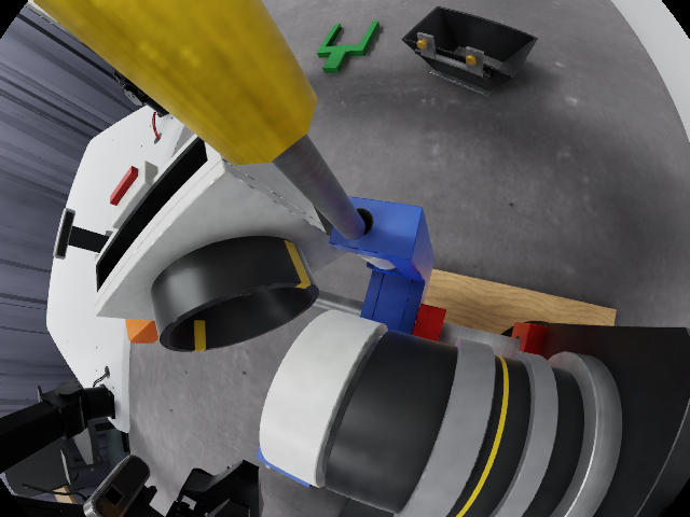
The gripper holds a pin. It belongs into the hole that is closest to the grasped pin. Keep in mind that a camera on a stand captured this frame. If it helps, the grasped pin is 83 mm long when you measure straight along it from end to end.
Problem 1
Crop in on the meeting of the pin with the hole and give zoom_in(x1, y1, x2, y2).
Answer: zoom_in(290, 160, 400, 270)
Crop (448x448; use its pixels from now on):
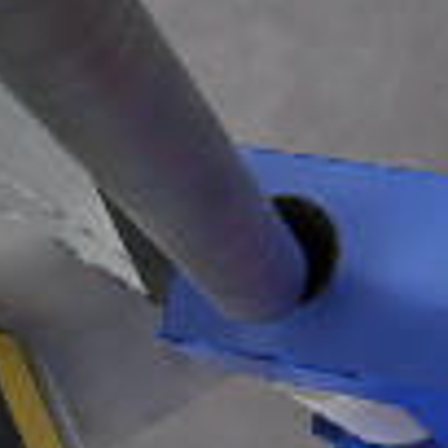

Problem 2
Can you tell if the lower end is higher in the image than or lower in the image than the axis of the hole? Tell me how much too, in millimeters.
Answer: 3.7 mm lower

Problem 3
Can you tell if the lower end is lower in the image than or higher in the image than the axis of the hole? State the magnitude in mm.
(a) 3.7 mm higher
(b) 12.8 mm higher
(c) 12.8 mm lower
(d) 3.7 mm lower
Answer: d

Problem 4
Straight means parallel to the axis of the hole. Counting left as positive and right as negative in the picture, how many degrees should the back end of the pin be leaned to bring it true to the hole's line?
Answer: 4°

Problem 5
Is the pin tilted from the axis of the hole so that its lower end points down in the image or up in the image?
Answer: Down
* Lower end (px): (273, 297)
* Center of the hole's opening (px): (279, 253)
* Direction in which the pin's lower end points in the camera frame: [0.28, 0.22, 0.94]
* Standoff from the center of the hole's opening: 1.2 mm
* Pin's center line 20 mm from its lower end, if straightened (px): (167, 201)
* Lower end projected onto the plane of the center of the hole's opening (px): (278, 301)
